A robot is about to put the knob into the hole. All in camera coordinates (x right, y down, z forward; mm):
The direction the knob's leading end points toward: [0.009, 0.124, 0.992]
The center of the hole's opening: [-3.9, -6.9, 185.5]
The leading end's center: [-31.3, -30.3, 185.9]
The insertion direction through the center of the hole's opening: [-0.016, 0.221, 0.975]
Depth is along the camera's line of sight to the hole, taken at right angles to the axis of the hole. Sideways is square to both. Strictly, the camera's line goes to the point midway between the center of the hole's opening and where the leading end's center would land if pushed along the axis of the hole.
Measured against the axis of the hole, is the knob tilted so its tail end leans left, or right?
Left
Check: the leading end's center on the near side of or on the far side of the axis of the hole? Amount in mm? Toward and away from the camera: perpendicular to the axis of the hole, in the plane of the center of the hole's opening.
Far side, 28.9 mm
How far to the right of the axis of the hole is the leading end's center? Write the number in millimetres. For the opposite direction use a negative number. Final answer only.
-21.1
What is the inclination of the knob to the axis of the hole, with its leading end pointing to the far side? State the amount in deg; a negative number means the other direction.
+5
